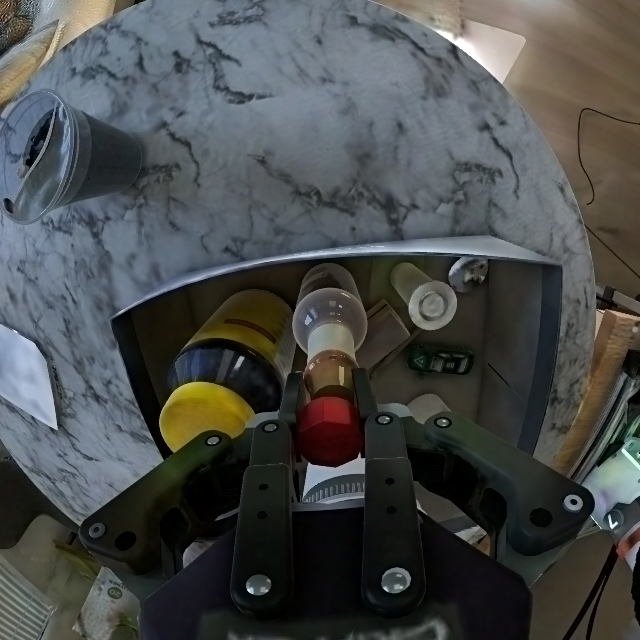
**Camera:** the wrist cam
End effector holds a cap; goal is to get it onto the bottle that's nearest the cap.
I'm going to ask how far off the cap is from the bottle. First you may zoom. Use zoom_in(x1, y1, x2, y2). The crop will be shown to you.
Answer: zoom_in(270, 360, 380, 470)
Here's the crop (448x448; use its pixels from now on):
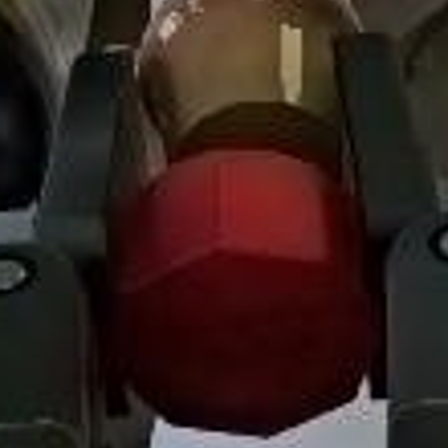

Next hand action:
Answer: Shift the cap 1.9 mm right and 2.5 mm to the near side. Then push it straight on.

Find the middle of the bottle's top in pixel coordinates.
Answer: (258, 176)

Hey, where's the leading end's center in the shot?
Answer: (241, 247)

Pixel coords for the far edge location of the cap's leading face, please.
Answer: (244, 336)

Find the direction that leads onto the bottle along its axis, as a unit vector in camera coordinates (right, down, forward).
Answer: [0.01, -0.36, 0.93]

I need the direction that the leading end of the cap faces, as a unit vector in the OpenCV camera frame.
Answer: [0.01, -0.37, 0.93]

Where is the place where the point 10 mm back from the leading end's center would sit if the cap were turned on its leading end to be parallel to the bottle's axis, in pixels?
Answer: (242, 315)

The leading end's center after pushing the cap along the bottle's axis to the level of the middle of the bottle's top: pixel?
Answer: (240, 197)
